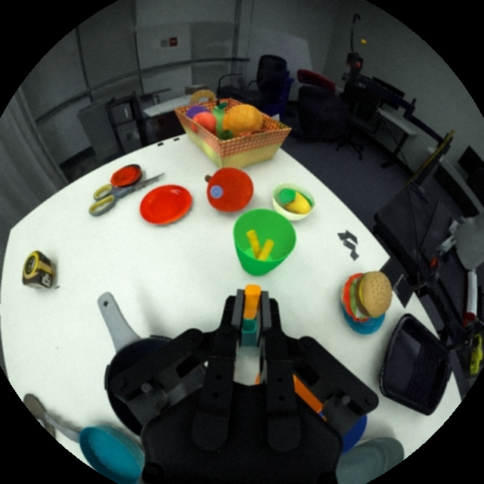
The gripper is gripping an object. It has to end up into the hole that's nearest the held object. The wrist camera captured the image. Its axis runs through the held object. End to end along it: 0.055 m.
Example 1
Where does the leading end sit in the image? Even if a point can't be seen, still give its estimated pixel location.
x=249, y=314
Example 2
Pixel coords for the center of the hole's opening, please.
x=247, y=325
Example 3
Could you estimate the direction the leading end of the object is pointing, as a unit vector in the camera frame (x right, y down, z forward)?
[-0.02, 0.66, 0.75]
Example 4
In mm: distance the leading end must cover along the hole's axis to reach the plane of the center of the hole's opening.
Can't tell exactly at this size: probably 12 to 33 mm. A closer look would settle it.
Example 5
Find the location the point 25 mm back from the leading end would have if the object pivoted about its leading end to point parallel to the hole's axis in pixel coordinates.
x=248, y=301
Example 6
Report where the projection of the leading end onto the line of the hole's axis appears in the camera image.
x=247, y=317
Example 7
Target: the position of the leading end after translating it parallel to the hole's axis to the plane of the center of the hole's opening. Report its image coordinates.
x=249, y=323
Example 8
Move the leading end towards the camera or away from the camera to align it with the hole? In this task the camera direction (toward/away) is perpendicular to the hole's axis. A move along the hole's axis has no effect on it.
Towards
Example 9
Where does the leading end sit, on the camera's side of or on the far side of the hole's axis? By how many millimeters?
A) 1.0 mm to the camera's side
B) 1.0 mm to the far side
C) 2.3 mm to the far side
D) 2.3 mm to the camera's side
C
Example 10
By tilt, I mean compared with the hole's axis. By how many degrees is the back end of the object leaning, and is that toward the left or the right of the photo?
3°, toward the right.
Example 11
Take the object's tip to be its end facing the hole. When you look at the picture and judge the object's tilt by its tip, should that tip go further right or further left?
The tip should go further right.
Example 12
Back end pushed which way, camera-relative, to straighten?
Away from the camera.
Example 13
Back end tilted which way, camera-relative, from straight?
Toward the camera.
